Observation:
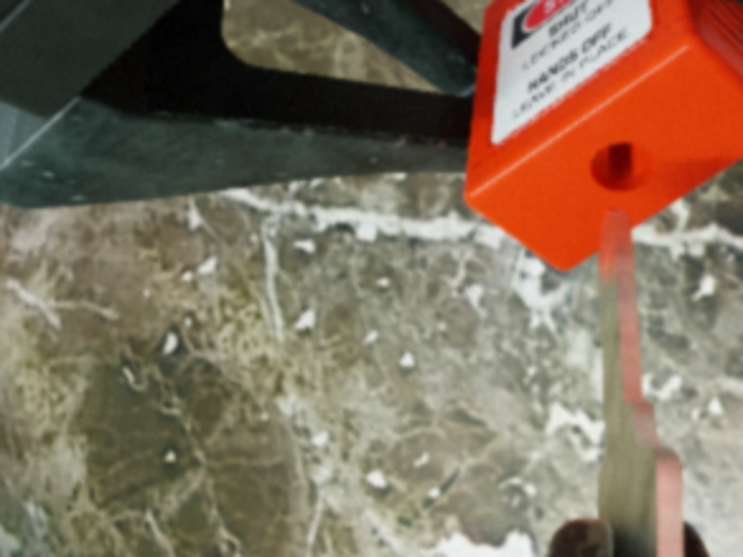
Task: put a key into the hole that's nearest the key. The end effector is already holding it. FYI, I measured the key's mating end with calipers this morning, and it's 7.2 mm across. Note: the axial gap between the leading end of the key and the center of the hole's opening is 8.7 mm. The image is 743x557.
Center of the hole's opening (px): (622, 167)
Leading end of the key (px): (613, 216)
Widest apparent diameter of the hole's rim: 66 px
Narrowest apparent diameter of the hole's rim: 49 px
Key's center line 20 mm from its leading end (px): (620, 354)
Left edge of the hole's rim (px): (589, 170)
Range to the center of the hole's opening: 12.8 cm
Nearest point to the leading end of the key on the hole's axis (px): (626, 216)
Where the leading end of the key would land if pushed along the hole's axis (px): (610, 167)
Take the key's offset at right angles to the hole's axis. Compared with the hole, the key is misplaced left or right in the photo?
Left
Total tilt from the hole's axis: 0°
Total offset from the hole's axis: 0.0016 m
